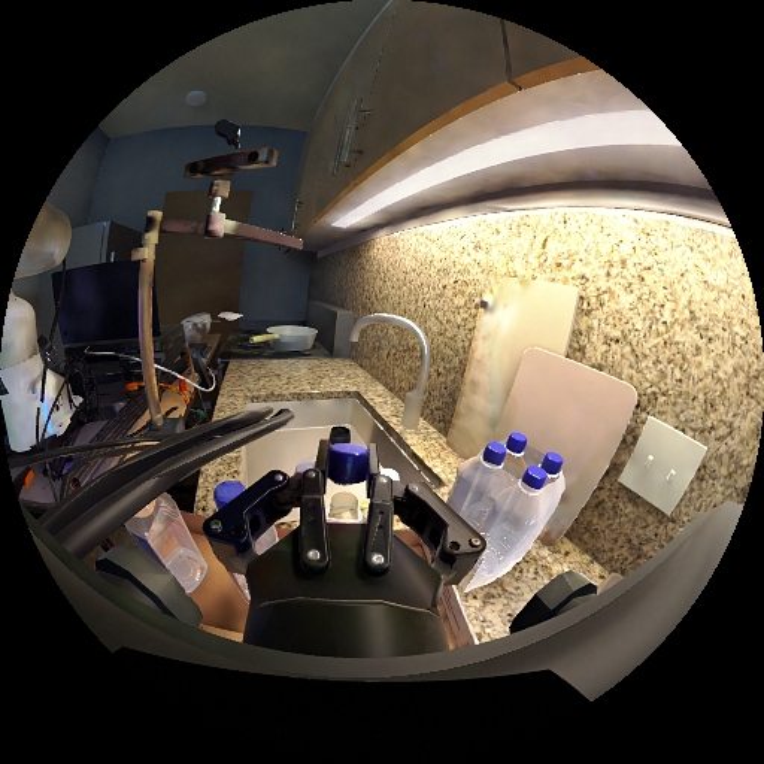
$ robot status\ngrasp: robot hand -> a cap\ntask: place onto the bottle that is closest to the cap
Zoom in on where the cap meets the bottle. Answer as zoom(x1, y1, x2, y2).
zoom(260, 440, 410, 590)
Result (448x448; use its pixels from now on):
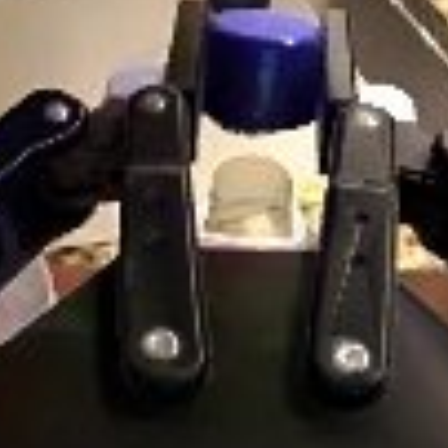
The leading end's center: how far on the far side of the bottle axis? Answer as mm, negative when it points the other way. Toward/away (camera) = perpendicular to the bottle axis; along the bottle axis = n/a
-11.5
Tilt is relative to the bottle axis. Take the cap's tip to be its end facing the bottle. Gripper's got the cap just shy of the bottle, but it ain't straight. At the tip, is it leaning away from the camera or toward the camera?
Toward
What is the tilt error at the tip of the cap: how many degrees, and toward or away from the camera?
19° toward the camera
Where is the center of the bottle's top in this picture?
[252, 181]
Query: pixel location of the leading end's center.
[257, 109]
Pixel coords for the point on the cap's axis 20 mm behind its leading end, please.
[264, 30]
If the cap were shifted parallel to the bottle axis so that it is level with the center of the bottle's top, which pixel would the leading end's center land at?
[249, 211]
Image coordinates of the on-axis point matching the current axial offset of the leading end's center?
[260, 80]
